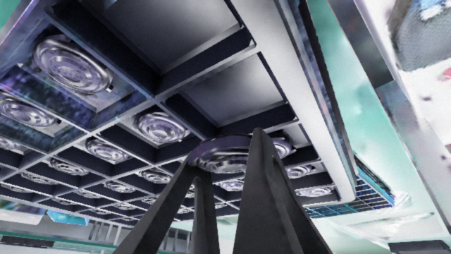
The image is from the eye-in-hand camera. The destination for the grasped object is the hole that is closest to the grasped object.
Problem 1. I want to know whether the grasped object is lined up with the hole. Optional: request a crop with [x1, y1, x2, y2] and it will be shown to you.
[70, 0, 300, 230]
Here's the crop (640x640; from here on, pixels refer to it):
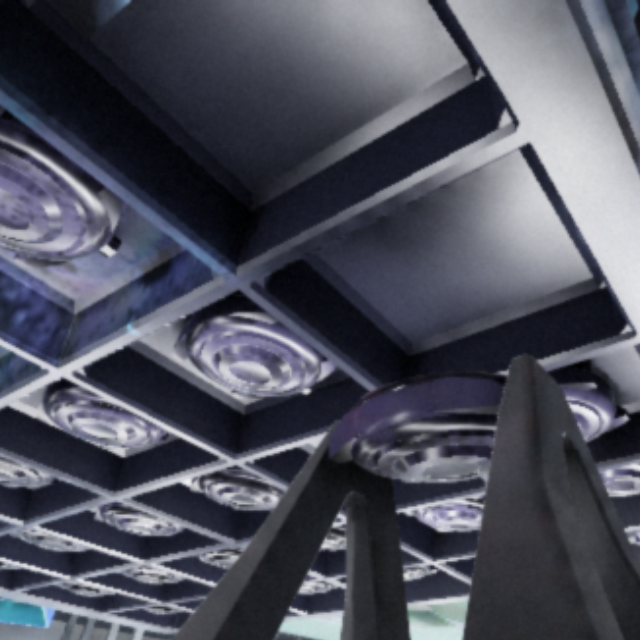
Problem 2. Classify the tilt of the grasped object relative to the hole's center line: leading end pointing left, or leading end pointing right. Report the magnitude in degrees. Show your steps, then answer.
Leading end at [445, 410]
10 mm back along its center line: [450, 457]
If it were straight, that would be at [444, 454]
The difference has a component of 6.0 px right
At about 5.15 px/mm, that's 6.0 / 5.15 = 1.2 mm
Its tail end leans asin(1.2 / 10) = 7° that way, so its leading end points left
Final answer: left, 7 degrees
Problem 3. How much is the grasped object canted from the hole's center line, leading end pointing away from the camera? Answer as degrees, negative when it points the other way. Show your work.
If it were straight, the grasped object would be seen about 59° from end-on
It's seen about 69° from end-on
Its tail end leans 69 - 59 = 10° farther from the camera, so its leading end points closer to the camera
Final answer: -10
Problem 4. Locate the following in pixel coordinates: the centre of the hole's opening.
[449, 311]
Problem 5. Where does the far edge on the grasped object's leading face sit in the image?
[443, 441]
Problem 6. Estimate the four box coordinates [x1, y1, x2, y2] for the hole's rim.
[248, 143, 637, 408]
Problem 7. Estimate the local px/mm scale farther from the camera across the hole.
2.8
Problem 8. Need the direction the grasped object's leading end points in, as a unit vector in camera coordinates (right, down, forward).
[-0.08, -0.89, 0.45]
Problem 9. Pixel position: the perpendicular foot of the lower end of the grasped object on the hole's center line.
[446, 409]
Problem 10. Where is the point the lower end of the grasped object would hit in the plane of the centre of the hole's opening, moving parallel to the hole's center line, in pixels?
[448, 311]
